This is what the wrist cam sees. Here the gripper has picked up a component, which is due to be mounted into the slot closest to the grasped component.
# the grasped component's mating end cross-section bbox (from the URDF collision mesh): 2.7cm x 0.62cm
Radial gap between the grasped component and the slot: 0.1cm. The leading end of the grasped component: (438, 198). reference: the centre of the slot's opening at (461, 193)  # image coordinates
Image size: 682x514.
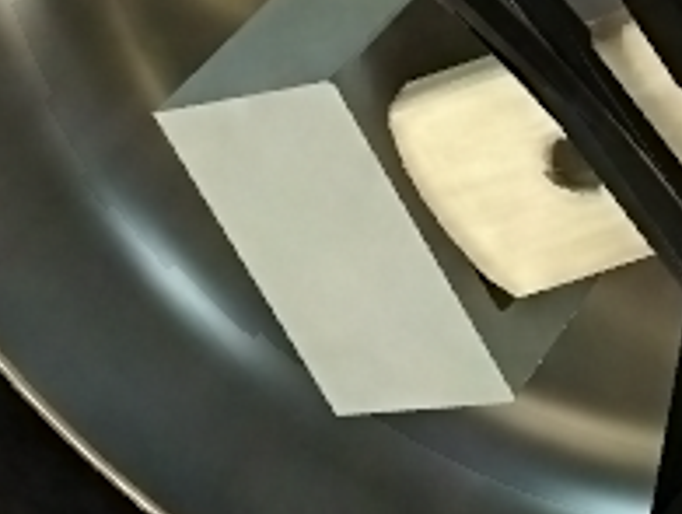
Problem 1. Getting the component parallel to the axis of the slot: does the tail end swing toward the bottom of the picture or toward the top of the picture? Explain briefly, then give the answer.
Leading end at (438, 198)
10 mm back along its center line: (506, 174)
If it were straight, that would be at (506, 189)
The difference has a component of 14.7 px toward the top of the picture
At about 9.24 px/mm, that's 14.7 / 9.24 = 1.6 mm
Its tail end leans asin(1.6 / 10) = 9° that way, so its leading end points toward the bottom of the picture
Final answer: Down
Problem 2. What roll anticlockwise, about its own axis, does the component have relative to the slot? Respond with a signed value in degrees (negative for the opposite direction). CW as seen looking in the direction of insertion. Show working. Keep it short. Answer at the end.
Across its leading end, its midline runs from (390, 127) to (486, 269)
Matched to the slot, that would run from (389, 128) to (487, 268)
So it's rolled about 1° clockwise
Final answer: -1
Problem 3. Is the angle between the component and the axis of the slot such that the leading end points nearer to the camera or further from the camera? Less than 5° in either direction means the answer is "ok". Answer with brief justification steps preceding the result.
If it were straight, the component would be seen about 48° from end-on
It's seen about 51° from end-on
Its tail end leans 51 - 48 = 3° further from the camera, so its leading end points nearer to the camera
Final answer: ok
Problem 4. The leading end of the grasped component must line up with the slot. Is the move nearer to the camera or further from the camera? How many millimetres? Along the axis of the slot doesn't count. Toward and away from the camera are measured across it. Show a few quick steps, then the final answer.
Leading end at (438, 198), slot at (461, 193)
Gap along the axis ≈ 0.6 mm
Pushed straight in, it lands at (434, 199)
Its miss has a component of 27.5 px nearer to the camera
Scale that way ≈ 5.98 px/mm
Offset = 27.5 / 5.98 = 4.6 mm
Final answer: Further, 4.6 mm
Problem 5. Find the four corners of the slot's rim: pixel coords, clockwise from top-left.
(421, 69), (535, 271), (501, 317), (384, 111)
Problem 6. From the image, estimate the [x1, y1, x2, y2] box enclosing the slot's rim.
[384, 69, 535, 317]
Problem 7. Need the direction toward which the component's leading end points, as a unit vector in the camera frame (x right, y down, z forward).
[-0.80, 0.35, 0.48]
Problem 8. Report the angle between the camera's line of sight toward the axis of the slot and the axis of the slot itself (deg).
49°
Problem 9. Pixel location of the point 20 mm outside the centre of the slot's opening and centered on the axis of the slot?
(599, 174)
